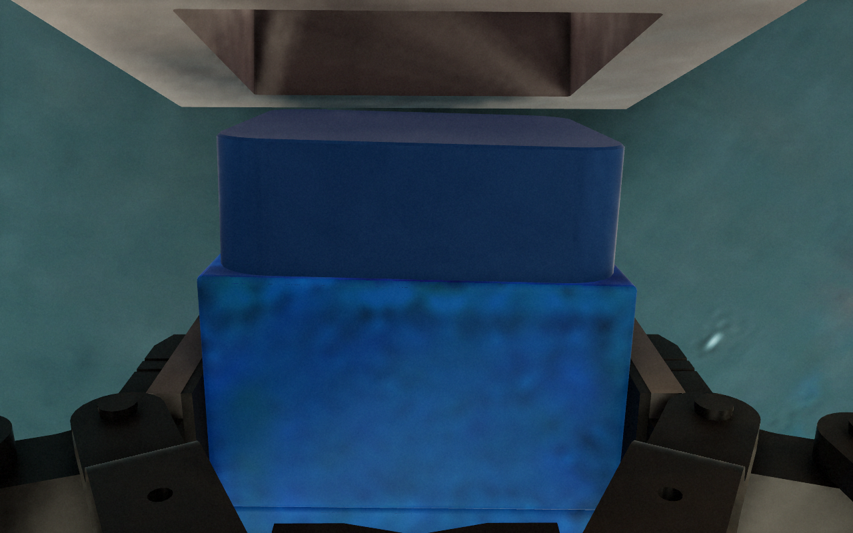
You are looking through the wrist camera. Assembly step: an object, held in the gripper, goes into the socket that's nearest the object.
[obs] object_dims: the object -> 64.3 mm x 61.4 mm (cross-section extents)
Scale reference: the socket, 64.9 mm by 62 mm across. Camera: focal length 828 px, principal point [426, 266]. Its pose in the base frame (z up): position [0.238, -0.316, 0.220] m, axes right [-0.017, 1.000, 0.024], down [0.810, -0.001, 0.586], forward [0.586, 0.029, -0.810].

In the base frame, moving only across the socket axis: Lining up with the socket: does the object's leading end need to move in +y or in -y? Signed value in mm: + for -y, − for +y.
0.9
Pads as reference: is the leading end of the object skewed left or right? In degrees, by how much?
1 deg right
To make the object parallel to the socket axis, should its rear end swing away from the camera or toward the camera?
toward
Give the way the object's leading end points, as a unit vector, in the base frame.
[-0.93, 0.01, -0.36]
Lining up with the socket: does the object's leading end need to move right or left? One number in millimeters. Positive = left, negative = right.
0.8
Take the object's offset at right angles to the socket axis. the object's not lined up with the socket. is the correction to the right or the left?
to the left
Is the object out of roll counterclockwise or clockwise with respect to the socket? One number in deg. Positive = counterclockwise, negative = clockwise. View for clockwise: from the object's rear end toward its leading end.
1
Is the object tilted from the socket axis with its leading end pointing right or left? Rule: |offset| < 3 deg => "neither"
neither
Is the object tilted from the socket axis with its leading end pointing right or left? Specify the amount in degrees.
1 deg right
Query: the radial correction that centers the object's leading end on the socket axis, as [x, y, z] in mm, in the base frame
[-2.5, -0.9, 3.7]
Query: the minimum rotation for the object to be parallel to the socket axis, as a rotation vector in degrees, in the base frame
[0, -13, 1]
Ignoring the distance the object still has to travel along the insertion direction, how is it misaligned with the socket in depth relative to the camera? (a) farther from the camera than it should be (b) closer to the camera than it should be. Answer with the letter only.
a
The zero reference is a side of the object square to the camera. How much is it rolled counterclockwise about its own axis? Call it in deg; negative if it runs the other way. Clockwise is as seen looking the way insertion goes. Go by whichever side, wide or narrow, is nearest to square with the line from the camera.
0
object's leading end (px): [420, 122]
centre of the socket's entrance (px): [415, 62]
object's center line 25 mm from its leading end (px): [418, 261]
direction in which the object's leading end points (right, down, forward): [0.02, -0.97, -0.25]
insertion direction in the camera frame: [0.00, -1.00, -0.03]
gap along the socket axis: 9.4 mm
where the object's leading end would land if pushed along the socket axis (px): [420, 68]
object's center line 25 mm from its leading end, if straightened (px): [420, 265]
